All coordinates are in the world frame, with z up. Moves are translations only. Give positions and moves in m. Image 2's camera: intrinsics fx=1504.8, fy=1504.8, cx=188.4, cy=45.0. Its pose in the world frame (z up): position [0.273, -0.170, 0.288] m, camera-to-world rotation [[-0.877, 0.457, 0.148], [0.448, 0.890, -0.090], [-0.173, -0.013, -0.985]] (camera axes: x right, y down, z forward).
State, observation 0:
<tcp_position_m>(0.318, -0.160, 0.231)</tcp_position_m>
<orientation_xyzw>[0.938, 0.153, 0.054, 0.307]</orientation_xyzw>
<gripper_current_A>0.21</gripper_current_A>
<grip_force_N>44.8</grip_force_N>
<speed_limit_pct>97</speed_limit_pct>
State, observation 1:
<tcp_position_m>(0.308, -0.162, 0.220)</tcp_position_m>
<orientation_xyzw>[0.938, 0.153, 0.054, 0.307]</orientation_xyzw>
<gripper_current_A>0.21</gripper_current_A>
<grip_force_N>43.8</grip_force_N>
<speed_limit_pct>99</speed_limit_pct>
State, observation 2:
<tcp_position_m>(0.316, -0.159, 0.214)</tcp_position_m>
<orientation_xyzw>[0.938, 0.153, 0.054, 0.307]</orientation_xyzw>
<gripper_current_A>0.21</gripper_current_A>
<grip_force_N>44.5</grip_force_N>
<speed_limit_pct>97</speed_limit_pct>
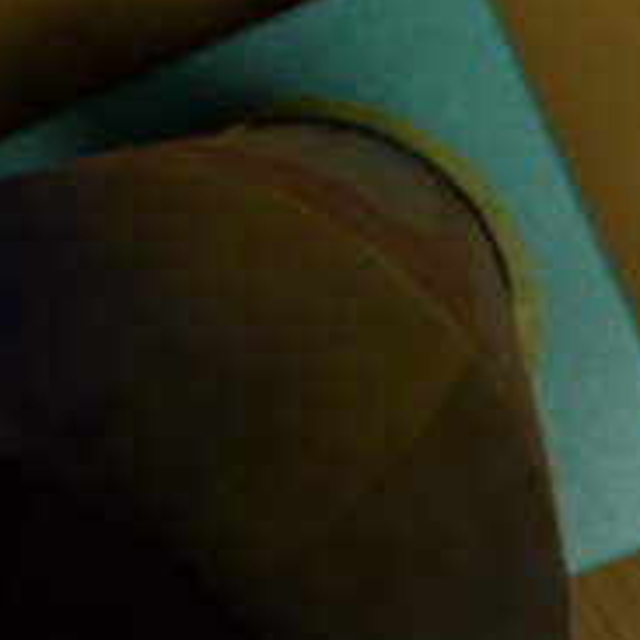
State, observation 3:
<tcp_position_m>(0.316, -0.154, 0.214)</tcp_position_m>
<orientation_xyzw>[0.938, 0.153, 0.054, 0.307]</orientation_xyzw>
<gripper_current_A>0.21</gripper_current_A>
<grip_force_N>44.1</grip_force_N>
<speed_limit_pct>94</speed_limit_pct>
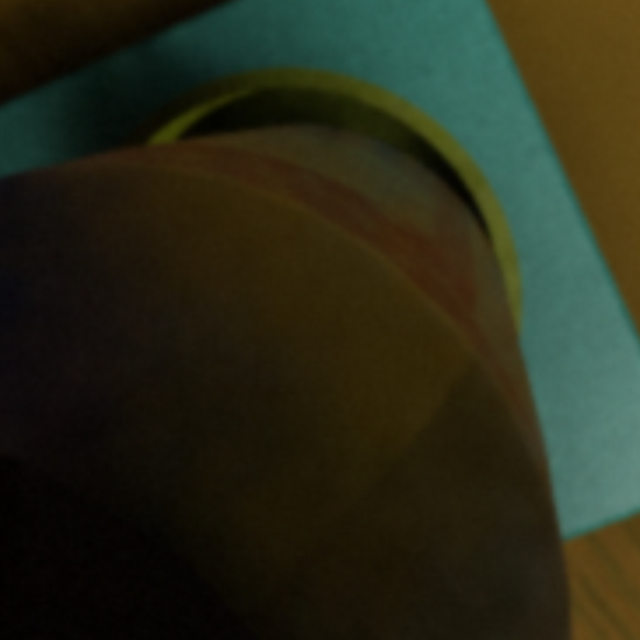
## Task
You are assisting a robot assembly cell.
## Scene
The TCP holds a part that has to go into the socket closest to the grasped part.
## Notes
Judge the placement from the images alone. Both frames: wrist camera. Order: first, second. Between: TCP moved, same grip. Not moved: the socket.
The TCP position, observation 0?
(0.318, -0.160, 0.231)
